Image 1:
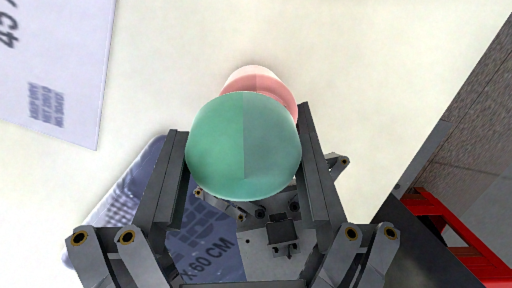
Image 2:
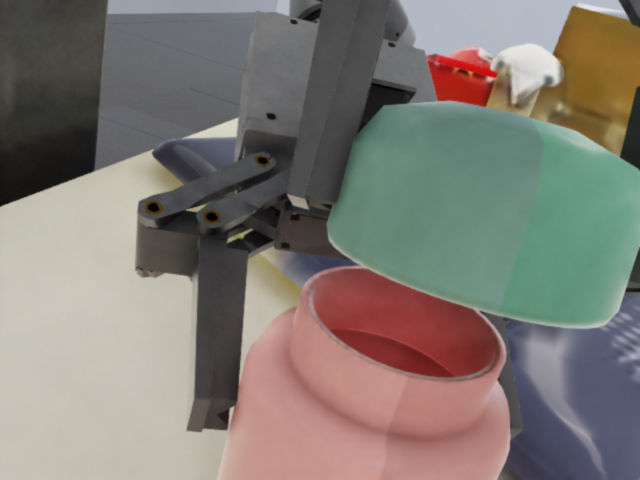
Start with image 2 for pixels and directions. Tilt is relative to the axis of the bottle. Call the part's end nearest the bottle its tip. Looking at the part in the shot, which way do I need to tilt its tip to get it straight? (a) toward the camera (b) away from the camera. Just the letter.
b

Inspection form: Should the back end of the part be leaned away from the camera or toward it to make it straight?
The back end should be leaned 12° toward the camera.

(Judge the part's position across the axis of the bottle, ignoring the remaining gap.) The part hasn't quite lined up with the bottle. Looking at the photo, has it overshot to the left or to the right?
It has overshot to the right.

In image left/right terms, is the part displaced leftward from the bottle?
No

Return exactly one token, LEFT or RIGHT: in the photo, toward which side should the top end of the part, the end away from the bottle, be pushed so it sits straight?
RIGHT

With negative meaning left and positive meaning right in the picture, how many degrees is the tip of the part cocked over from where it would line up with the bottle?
4°

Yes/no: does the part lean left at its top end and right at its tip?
yes
